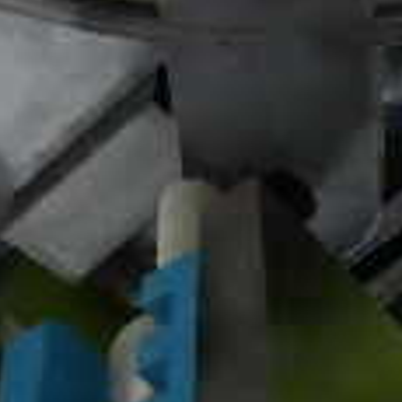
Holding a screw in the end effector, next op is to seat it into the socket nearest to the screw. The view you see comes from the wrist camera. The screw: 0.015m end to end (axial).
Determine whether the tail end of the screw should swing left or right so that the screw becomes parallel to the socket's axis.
Left
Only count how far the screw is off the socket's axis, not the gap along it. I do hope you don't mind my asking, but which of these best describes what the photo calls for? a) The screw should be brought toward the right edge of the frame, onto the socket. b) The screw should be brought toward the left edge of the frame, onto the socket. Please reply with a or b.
a
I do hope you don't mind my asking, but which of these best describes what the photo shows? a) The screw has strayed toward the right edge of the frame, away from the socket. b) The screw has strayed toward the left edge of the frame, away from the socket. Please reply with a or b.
b
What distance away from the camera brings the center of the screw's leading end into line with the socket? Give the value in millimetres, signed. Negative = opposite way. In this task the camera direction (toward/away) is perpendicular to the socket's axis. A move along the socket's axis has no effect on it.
-1
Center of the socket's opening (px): [281, 200]
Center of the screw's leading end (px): [193, 198]
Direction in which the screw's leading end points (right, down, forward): [0.04, -0.49, 0.87]
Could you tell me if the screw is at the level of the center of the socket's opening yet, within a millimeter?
Yes
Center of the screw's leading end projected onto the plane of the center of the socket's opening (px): [194, 193]
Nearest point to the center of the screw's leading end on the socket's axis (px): [280, 206]
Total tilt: 7°
